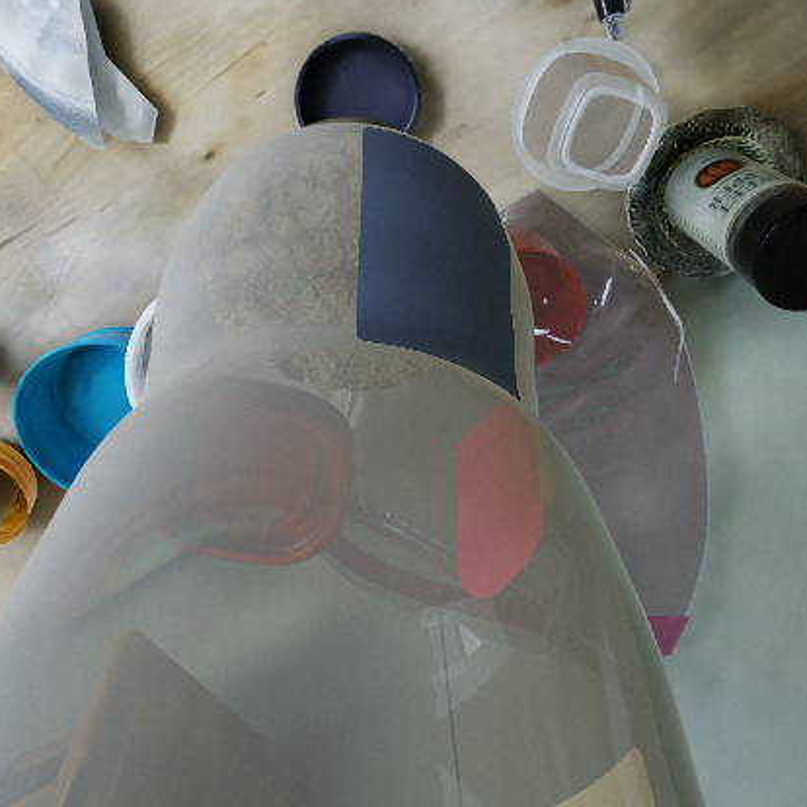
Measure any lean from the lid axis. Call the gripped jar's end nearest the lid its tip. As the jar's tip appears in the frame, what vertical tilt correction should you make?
Tip tilted down
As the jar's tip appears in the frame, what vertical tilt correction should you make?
Tip tilted down
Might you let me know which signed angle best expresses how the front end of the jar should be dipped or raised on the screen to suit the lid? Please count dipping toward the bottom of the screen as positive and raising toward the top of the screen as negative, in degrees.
+9°
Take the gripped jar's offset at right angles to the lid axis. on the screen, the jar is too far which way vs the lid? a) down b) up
a
